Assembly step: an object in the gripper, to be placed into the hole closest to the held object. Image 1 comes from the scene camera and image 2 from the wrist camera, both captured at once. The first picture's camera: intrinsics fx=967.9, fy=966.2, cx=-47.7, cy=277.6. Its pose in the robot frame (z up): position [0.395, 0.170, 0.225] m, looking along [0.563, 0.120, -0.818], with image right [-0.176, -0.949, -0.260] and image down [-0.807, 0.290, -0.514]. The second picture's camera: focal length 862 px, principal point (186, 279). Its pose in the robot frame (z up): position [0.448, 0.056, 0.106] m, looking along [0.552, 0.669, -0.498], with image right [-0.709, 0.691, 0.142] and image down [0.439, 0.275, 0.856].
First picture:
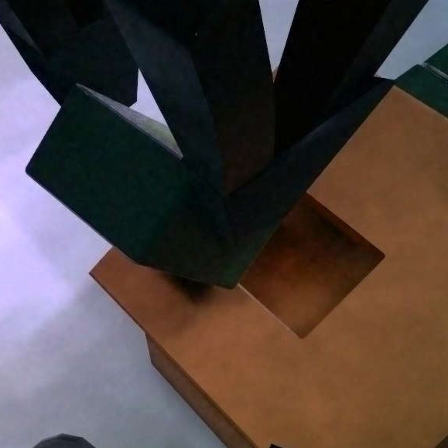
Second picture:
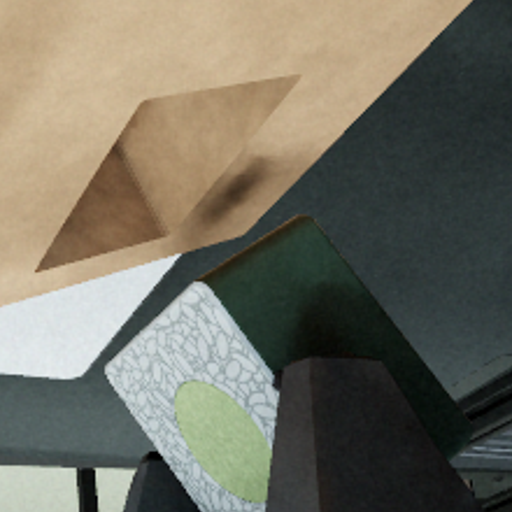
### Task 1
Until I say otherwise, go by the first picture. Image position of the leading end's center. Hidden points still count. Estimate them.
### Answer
(204, 208)
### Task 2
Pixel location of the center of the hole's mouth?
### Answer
(274, 241)
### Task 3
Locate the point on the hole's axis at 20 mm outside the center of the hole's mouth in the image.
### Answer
(241, 208)
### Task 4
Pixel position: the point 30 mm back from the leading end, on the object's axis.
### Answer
(119, 175)
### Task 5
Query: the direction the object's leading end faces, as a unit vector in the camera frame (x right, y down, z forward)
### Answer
[0.73, 0.17, 0.67]
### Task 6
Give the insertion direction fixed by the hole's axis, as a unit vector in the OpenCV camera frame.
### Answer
[0.59, 0.30, 0.75]
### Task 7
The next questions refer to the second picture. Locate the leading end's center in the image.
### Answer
(196, 293)
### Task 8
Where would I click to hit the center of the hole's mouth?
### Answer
(158, 181)
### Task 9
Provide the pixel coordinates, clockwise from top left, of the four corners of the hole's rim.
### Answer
(139, 100), (306, 72), (170, 235), (32, 274)
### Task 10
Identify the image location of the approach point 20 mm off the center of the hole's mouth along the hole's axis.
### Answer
(228, 313)
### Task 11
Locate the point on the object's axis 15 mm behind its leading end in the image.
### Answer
(258, 380)
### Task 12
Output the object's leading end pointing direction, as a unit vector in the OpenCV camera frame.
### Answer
[-0.58, -0.81, 0.10]
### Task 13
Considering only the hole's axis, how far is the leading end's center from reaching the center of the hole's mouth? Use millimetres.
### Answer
13.2 mm
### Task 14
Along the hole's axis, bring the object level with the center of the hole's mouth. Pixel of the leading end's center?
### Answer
(154, 214)
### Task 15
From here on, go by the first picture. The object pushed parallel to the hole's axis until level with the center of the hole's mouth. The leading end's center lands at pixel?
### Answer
(227, 228)
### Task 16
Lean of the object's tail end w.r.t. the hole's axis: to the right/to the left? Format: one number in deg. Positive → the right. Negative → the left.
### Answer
-11
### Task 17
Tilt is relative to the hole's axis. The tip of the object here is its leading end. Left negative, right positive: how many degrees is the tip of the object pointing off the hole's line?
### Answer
11°
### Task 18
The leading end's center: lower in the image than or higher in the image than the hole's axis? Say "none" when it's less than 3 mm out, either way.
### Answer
higher
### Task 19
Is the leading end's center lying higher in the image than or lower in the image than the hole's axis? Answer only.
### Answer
higher
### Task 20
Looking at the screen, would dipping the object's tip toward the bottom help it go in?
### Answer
Yes
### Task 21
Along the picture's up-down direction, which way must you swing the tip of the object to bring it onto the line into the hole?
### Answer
Downward
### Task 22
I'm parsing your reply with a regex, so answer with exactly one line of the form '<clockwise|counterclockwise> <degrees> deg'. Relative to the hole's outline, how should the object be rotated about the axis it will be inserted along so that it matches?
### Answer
clockwise 4 deg
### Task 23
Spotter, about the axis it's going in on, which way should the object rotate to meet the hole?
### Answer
Clockwise
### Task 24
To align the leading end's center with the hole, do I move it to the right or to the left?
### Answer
right
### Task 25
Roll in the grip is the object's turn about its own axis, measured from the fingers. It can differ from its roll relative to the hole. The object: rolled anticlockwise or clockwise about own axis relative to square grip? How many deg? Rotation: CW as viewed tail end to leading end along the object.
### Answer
anticlockwise, 4°
